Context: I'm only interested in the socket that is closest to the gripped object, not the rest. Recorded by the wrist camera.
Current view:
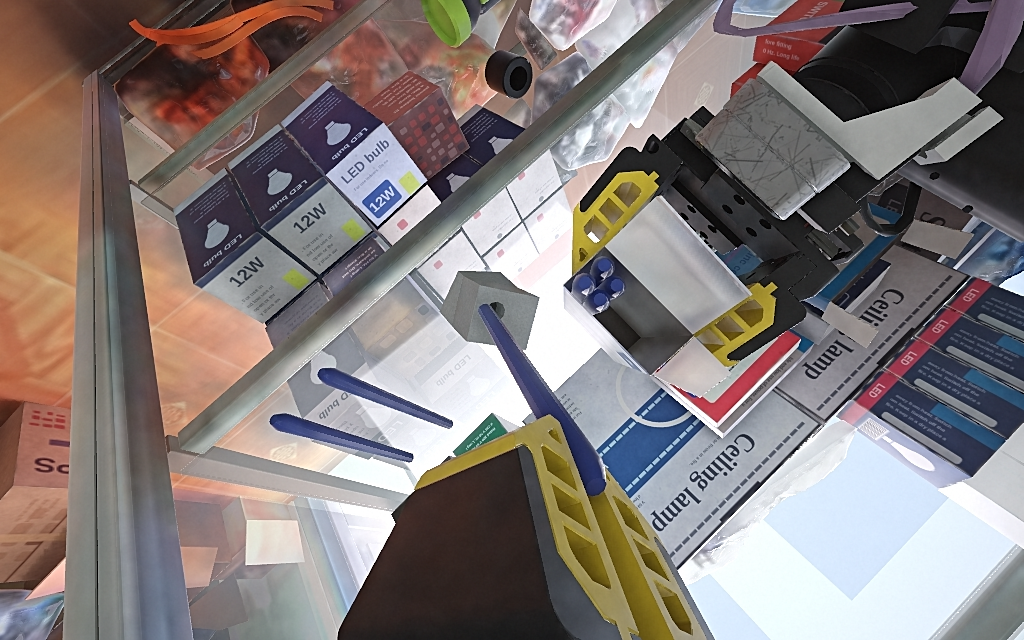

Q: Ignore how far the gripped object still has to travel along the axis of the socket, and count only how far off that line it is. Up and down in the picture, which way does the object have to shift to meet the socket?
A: Down
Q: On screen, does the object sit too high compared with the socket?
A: Yes
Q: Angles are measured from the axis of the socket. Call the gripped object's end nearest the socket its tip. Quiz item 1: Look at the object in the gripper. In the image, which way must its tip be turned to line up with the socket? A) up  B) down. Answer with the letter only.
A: B
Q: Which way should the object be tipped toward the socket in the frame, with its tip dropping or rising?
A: dropping
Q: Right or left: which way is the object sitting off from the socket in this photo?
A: left
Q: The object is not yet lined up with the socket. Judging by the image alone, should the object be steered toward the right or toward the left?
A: Toward the right
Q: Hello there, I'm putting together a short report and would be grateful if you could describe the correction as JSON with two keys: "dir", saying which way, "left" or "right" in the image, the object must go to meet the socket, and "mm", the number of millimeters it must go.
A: {"dir": "right", "mm": 8}
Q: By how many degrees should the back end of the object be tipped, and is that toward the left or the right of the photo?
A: 6°, toward the right.
